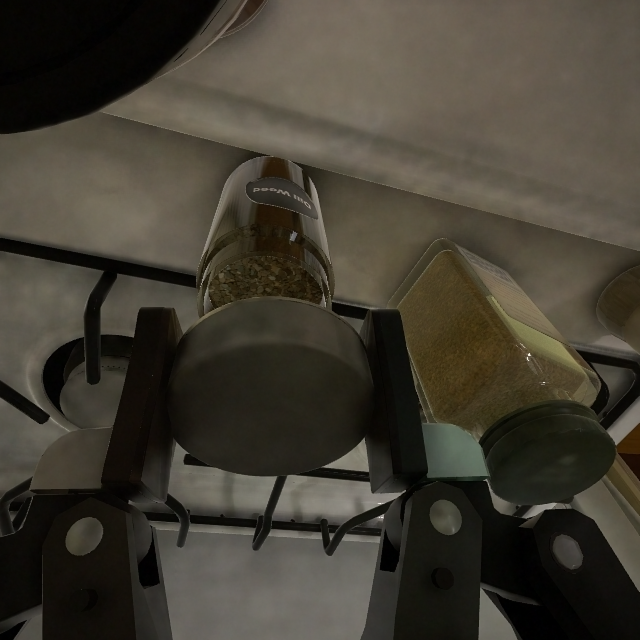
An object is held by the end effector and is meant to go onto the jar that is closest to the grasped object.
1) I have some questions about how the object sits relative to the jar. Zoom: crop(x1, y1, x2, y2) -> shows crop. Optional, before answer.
crop(120, 200, 470, 550)
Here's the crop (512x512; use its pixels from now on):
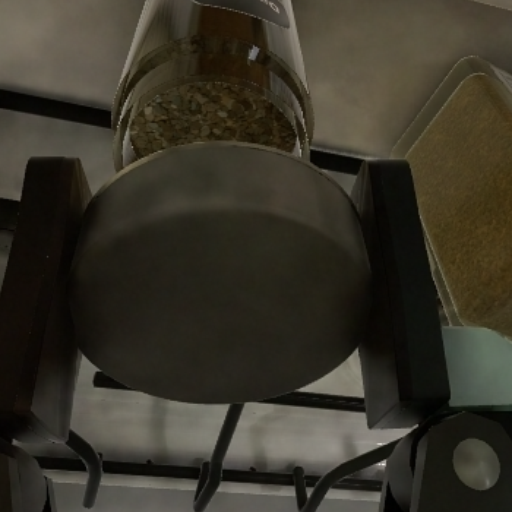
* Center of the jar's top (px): (212, 162)
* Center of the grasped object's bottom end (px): (224, 253)
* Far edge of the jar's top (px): (210, 236)
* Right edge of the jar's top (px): (310, 166)
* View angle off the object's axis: 46°
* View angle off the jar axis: 35°
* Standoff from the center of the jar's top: 29.2 mm
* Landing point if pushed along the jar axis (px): (226, 153)
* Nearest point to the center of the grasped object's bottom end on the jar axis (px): (207, 264)
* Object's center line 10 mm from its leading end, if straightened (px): (223, 300)
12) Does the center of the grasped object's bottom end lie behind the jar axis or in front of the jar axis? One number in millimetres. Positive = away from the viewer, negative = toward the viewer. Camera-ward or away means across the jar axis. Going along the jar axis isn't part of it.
-2.5
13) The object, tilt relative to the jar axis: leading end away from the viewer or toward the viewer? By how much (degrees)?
Toward, 3°
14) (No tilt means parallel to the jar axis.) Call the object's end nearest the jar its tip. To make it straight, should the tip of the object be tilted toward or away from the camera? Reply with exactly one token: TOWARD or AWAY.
AWAY
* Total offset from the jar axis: 3.5 mm
